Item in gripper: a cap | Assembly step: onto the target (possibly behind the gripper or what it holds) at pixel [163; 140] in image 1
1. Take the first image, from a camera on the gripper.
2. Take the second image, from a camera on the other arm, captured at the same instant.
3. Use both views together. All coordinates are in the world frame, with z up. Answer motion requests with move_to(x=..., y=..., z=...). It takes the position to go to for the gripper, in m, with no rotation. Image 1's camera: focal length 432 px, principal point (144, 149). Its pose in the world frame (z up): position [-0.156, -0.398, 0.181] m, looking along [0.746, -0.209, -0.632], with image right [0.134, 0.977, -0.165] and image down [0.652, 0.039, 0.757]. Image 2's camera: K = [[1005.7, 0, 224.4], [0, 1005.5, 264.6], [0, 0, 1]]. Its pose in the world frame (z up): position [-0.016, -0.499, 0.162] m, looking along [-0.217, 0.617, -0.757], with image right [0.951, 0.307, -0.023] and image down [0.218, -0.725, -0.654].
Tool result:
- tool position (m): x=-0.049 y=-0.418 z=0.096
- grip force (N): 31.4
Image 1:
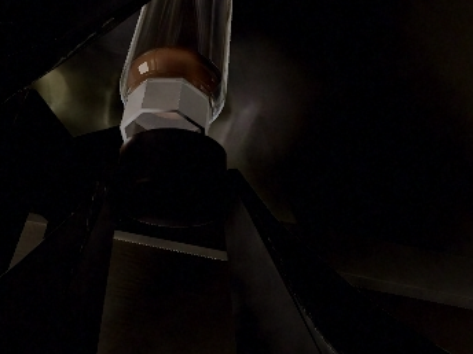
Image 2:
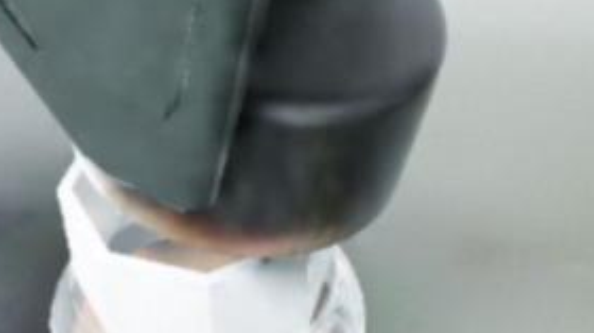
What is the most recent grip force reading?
31.4 N
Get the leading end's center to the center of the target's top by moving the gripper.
move_to(x=-0.052, y=-0.422, z=0.091)
